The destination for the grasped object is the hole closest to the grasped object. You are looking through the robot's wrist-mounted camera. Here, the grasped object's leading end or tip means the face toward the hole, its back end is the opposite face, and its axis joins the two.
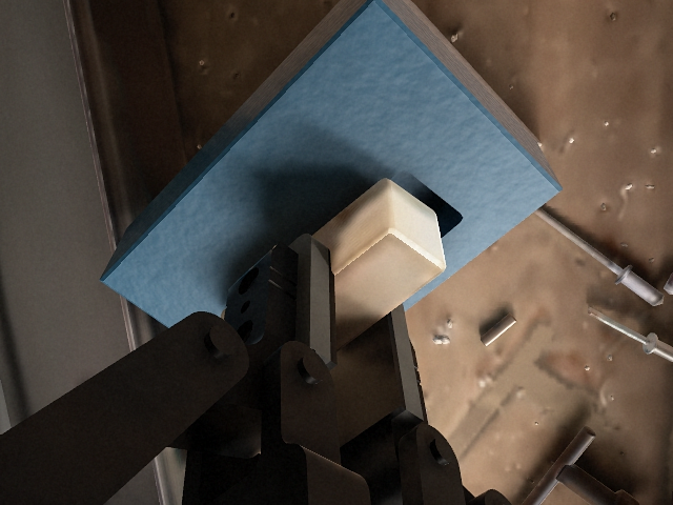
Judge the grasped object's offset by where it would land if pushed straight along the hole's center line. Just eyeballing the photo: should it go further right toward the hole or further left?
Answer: It should go further right.
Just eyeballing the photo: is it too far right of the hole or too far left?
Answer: It's too far left.
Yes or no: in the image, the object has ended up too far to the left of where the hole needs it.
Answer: Yes
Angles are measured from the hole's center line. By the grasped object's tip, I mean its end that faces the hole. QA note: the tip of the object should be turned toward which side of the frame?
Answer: Right
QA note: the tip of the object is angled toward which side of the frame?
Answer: Left
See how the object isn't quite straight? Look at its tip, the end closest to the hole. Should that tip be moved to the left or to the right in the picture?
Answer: Right
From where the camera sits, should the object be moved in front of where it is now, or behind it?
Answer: behind
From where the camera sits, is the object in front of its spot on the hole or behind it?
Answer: in front
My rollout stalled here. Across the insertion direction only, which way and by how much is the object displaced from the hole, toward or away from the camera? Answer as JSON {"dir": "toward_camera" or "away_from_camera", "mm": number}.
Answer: {"dir": "toward_camera", "mm": 3.8}
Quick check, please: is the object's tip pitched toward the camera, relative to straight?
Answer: Yes
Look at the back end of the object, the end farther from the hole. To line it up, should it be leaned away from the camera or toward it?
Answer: Toward it
